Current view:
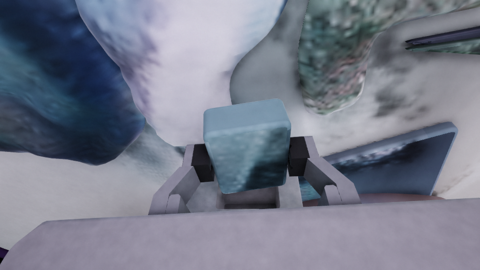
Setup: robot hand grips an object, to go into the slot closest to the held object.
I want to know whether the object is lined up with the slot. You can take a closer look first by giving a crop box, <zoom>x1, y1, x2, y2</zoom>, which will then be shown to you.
<zoom>160, 80, 310, 230</zoom>
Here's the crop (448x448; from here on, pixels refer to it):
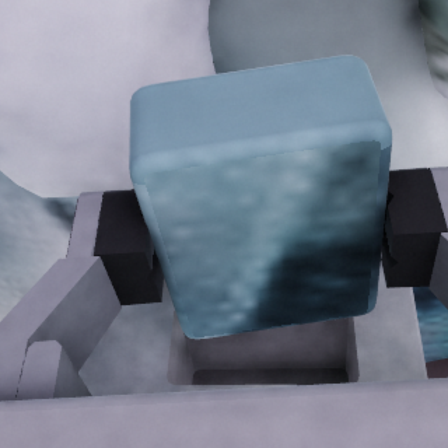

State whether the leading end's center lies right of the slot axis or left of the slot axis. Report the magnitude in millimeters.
right, 4.4 mm

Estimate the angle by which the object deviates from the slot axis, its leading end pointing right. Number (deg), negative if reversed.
1

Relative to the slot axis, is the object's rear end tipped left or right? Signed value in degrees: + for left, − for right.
1
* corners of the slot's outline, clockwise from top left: (174, 304), (352, 301), (360, 384), (165, 385)
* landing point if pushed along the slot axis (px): (277, 324)
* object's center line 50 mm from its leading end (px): (255, 152)
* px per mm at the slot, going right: 3.9
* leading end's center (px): (274, 292)

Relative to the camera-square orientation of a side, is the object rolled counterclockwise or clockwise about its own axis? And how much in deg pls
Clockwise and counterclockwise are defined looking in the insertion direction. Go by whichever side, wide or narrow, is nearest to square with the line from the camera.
counterclockwise, 1°

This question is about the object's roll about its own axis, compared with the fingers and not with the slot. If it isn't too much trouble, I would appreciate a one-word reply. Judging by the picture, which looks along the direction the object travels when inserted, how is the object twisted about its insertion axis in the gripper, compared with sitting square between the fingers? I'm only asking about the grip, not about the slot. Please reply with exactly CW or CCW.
CCW

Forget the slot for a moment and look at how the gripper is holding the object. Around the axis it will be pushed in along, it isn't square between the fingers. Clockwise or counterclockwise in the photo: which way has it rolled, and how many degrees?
counterclockwise, 5 degrees
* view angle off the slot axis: 29°
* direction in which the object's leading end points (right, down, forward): [0.11, 0.67, 0.73]
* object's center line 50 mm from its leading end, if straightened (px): (262, 147)

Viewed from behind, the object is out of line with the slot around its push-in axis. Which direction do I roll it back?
Clockwise
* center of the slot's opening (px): (262, 342)
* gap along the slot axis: 15.3 mm

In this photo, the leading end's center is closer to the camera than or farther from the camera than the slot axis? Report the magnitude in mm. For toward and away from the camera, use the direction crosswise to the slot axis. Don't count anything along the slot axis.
farther, 4.5 mm
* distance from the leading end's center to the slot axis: 6.3 mm
